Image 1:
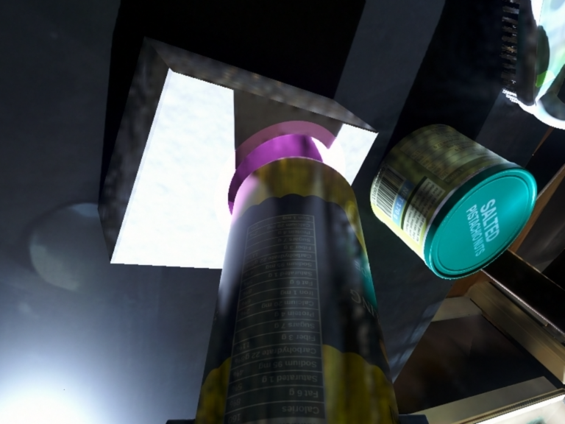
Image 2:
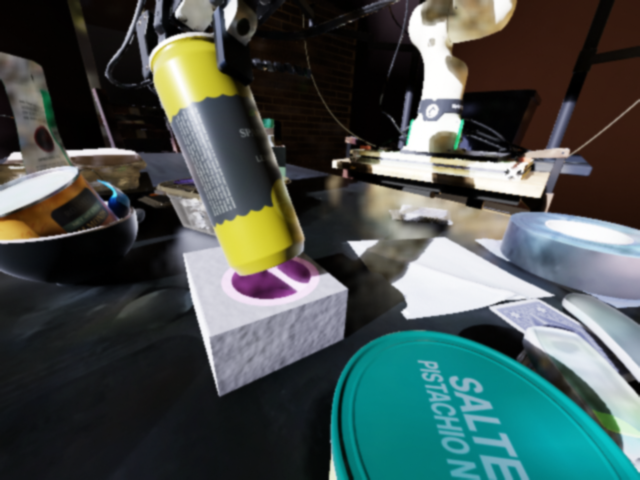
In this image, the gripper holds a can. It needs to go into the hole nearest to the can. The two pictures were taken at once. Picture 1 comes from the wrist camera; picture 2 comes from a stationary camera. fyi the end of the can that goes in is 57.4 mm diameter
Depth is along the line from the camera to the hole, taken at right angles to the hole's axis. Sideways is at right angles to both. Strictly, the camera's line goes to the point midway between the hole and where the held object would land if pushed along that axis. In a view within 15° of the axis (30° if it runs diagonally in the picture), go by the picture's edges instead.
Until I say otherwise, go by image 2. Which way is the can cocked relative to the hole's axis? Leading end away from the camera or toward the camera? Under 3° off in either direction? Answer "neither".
toward
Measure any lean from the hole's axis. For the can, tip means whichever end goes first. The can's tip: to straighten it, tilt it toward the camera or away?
Away, by 18.8°.
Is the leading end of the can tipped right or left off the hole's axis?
right
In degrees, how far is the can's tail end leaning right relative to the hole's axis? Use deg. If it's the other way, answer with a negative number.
-18.1
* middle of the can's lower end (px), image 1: (295, 200)
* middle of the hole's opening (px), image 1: (283, 188)
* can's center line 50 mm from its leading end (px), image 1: (295, 272)
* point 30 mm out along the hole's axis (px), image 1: (311, 221)
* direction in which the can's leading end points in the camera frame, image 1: [0.02, -0.59, 0.81]
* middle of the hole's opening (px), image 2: (271, 275)
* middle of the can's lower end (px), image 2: (271, 262)
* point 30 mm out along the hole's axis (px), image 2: (270, 239)
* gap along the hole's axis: 12.1 mm
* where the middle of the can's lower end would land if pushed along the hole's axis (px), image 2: (272, 276)
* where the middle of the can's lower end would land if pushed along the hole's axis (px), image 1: (284, 188)
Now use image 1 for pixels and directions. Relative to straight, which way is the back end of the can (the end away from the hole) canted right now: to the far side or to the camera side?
Camera side
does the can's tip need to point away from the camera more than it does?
no
